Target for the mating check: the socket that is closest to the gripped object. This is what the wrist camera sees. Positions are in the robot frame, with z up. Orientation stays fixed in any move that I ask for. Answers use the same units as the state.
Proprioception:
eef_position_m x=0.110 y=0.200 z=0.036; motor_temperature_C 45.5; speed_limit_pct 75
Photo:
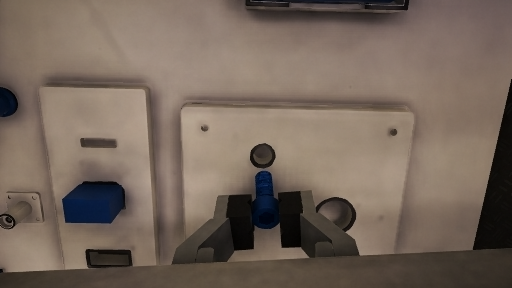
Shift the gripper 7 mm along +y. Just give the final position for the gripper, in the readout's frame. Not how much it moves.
x=0.110 y=0.207 z=0.036
